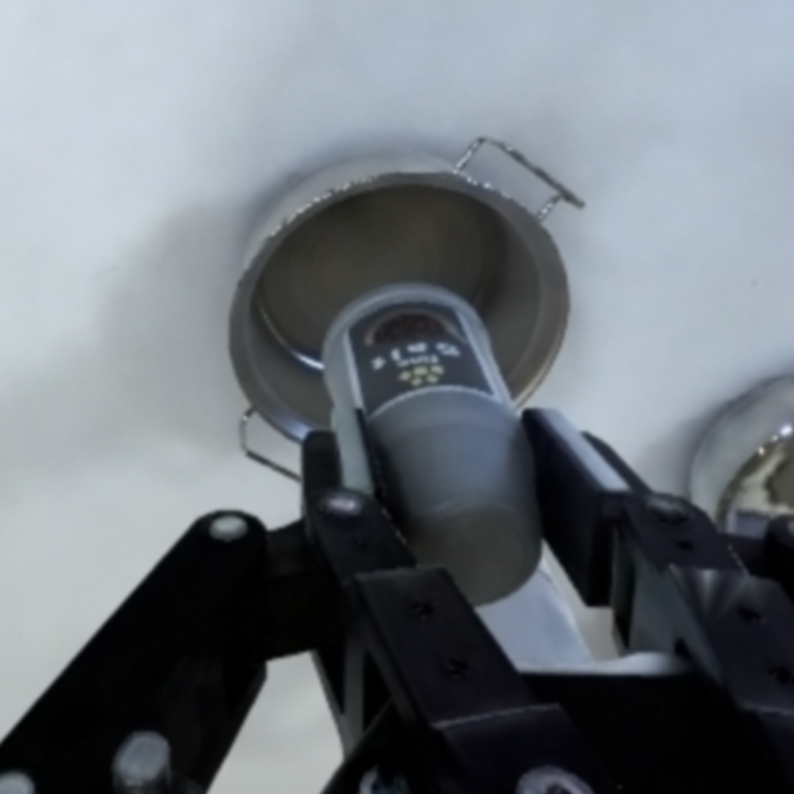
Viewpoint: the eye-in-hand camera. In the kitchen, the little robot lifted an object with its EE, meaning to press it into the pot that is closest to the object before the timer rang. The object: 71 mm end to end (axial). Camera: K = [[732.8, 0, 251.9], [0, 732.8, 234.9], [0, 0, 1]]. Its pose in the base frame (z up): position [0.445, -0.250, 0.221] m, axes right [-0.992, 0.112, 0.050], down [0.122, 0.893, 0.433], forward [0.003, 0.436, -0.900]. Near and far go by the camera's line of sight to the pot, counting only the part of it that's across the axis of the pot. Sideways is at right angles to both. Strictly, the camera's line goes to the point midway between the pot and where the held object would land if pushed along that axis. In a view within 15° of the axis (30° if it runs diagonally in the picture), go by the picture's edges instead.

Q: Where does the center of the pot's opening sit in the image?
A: [399, 332]

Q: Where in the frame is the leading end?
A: [403, 354]

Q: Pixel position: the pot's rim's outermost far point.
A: [446, 448]

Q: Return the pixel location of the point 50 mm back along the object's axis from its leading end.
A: [444, 480]

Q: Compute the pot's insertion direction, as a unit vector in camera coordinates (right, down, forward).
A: [-0.05, -0.43, 0.90]

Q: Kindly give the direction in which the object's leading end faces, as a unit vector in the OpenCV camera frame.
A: [0.02, -0.38, 0.93]

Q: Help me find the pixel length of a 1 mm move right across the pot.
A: 3.4

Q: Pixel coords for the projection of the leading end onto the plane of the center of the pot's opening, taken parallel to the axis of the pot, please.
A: [389, 320]

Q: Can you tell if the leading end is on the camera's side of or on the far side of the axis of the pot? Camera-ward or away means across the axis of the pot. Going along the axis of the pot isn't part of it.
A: camera's side

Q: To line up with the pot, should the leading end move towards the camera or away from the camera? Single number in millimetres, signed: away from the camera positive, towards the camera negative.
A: +4.9

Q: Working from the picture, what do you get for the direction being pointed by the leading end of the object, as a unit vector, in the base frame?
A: [-0.06, 0.07, -1.00]

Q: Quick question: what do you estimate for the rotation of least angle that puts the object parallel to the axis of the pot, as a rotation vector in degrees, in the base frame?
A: [-4, -4, 0]

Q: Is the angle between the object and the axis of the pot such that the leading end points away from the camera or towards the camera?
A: away

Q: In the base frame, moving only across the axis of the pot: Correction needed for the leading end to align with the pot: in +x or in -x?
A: -x

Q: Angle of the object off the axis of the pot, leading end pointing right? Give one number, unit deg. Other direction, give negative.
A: +2
